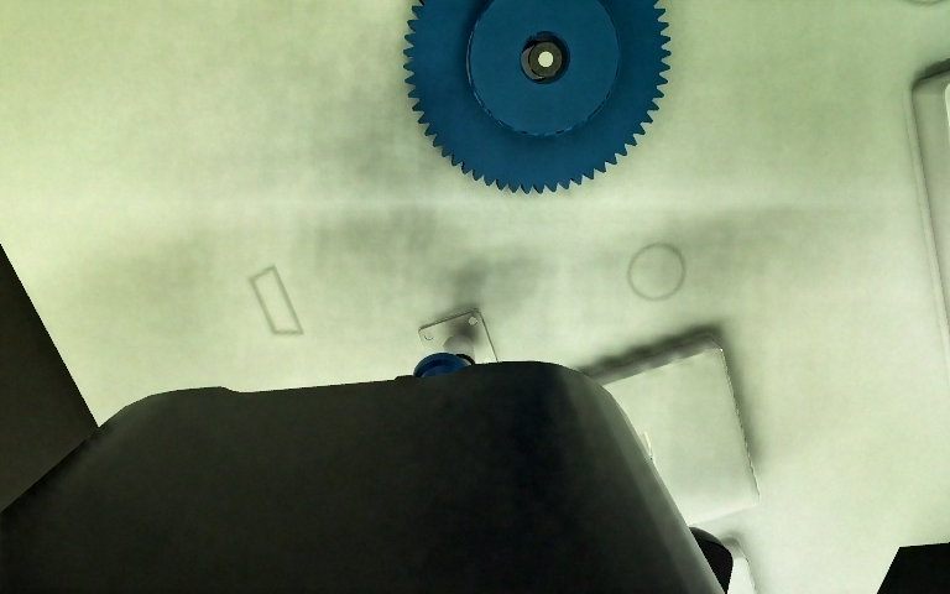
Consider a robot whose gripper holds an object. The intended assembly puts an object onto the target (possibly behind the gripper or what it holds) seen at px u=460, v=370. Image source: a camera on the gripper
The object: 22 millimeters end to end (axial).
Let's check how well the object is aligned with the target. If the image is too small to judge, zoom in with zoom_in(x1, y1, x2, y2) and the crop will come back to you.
zoom_in(390, 320, 520, 450)
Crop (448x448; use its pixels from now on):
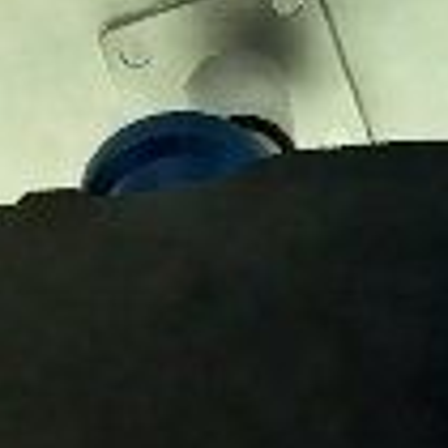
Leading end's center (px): (182, 200)
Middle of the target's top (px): (242, 171)
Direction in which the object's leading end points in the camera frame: [-0.03, -0.38, 0.92]
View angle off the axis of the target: 21°
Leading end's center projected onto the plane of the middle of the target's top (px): (182, 174)

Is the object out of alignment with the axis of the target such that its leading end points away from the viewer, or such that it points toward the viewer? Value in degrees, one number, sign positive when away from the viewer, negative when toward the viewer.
-7

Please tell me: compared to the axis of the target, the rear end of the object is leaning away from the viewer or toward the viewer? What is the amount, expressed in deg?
Away, 7°
